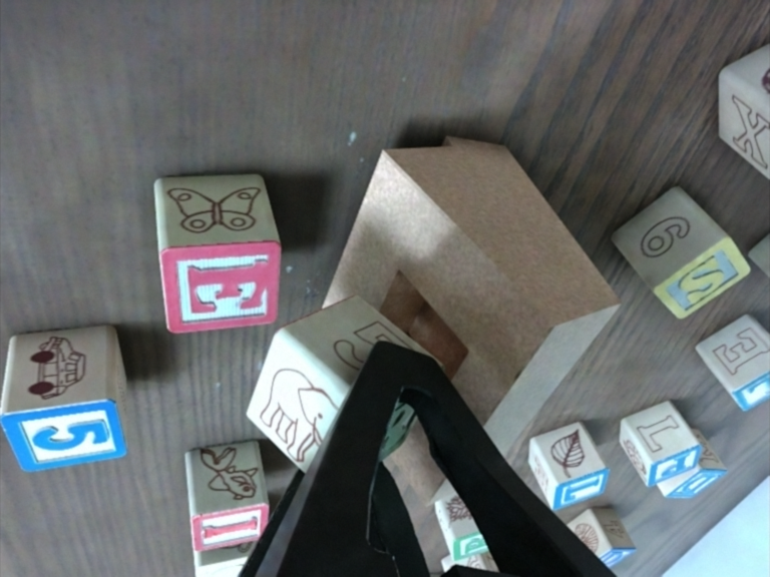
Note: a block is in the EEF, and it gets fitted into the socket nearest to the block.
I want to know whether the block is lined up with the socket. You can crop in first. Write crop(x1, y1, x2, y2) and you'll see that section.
crop(210, 170, 560, 520)
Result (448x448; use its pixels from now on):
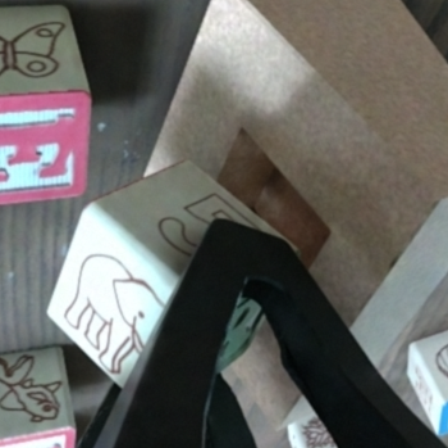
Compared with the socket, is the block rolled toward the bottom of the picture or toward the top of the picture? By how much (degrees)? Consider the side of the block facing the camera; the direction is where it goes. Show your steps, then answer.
Across its leading end, its midline runs from (167, 210) to (275, 302)
Matched to the socket, that would run from (168, 207) to (273, 305)
So it's rolled about 3° toward the top of the picture
So: up, 3 degrees
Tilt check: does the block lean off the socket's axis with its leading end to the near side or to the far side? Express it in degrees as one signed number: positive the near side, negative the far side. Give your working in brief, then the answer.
If it were straight, the block would be seen about 54° from end-on
It's seen about 43° from end-on
Its rear end leans 54 - 43 = 11° to the near side, so its leading end points to the far side
So: -11
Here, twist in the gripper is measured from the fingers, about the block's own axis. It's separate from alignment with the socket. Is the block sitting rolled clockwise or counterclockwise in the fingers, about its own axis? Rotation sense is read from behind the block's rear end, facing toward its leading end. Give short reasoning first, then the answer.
Across its leading end, its midline runs from (167, 210) to (275, 302)
Square in the fingers, that would run from (171, 203) to (270, 309)
So it's rolled about 8° counterclockwise
So: counterclockwise
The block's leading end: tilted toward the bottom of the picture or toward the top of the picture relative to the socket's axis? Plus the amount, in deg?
up, 9 degrees
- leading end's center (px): (219, 255)
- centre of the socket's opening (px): (257, 227)
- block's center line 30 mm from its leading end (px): (119, 316)
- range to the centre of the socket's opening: 17.5 cm
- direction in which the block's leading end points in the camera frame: [0.58, -0.26, 0.77]
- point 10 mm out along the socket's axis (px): (221, 238)
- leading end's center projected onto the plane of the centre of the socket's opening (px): (260, 241)
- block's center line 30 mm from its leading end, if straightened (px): (91, 296)
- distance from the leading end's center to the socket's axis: 3.1 mm
